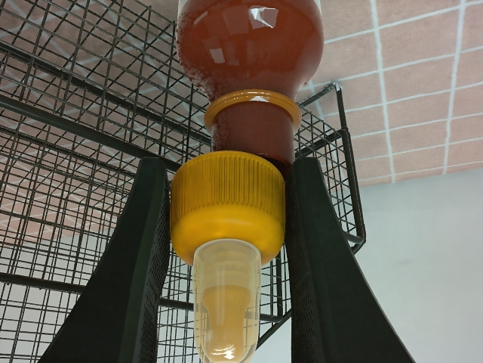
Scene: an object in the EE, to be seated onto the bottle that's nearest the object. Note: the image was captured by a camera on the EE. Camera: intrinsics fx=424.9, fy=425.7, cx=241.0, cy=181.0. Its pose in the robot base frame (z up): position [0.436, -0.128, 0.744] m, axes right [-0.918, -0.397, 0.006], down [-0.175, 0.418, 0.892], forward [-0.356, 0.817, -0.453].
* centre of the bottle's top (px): (253, 174)
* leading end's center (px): (228, 188)
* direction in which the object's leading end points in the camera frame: [-0.02, -0.77, 0.63]
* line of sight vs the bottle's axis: 62°
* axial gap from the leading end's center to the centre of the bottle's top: 4 mm
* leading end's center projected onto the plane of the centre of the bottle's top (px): (228, 175)
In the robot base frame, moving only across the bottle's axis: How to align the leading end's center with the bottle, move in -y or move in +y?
-y
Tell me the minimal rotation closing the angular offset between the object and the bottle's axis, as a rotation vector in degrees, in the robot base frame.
[-12, -4, 0]
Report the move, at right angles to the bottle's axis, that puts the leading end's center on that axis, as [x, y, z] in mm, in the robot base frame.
[-6.5, -3.2, 0.0]
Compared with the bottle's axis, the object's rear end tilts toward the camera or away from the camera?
toward
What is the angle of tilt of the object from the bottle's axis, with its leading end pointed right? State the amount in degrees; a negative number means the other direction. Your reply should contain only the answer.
-1
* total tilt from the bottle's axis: 12°
